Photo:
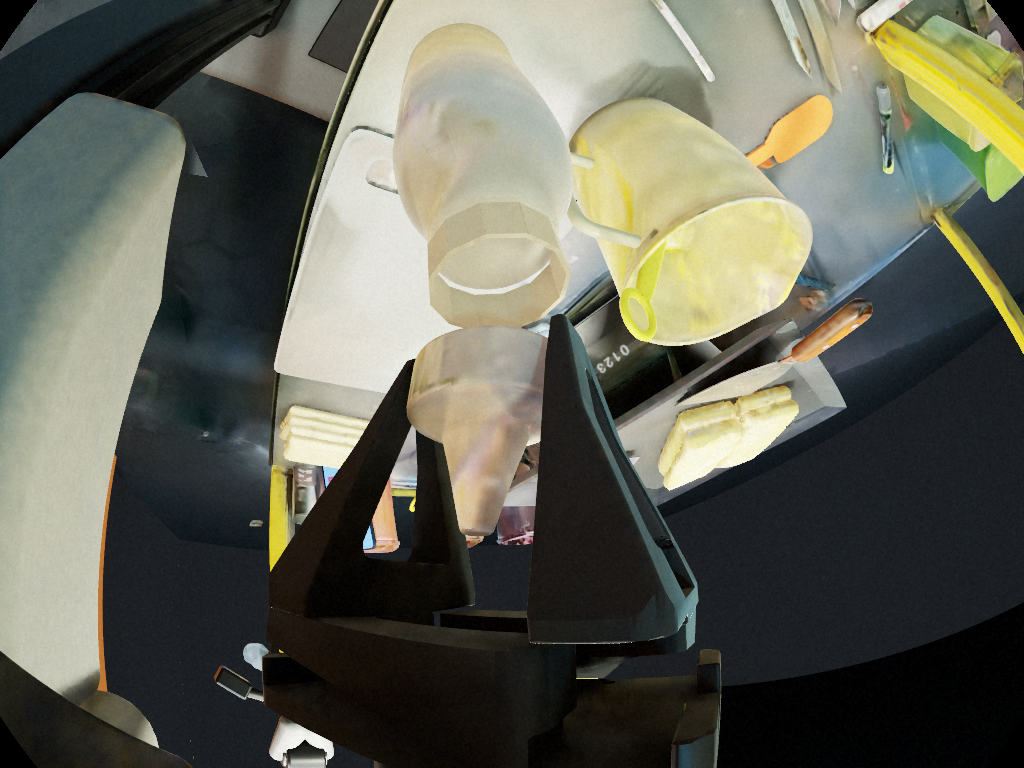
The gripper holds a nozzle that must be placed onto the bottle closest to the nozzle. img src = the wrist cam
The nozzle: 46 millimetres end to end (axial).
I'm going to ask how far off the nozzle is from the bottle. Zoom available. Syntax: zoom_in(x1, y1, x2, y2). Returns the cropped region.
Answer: zoom_in(290, 220, 710, 640)
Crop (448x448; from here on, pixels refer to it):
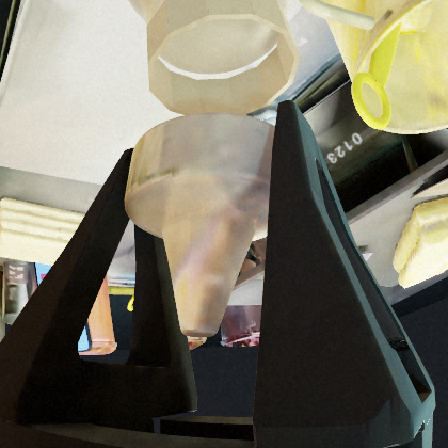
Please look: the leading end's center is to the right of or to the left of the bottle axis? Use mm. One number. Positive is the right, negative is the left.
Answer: -5.9
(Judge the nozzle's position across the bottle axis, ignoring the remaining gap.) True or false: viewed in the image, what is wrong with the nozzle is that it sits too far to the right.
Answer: False
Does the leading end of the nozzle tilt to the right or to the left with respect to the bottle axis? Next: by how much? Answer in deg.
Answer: Right, 10°
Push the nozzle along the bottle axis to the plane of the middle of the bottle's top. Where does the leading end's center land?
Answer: (208, 115)
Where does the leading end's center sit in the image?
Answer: (215, 159)
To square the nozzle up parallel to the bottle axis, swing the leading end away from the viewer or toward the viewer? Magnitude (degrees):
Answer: Toward, 2°
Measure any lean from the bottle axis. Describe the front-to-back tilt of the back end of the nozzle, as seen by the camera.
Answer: Leaning toward the camera
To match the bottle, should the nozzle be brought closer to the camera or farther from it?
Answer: Closer
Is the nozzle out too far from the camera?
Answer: Yes
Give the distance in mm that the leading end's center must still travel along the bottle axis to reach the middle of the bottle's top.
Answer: 14.6 mm
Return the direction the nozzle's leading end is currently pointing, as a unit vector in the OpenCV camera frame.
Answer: [0.01, -0.85, 0.52]
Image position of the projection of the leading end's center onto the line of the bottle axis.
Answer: (232, 117)
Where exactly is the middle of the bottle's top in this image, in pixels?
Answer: (224, 72)
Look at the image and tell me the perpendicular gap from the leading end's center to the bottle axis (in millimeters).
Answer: 17.6 mm
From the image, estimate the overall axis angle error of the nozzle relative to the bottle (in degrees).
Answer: 10°
